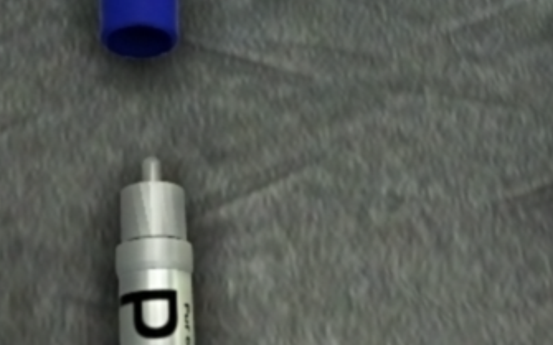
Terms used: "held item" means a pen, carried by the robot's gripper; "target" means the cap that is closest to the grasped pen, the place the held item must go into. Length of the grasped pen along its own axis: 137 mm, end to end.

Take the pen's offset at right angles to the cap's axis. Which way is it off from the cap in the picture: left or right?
Right
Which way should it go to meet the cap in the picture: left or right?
Left
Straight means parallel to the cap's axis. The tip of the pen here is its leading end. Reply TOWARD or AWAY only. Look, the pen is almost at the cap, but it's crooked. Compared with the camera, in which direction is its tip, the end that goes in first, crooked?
AWAY
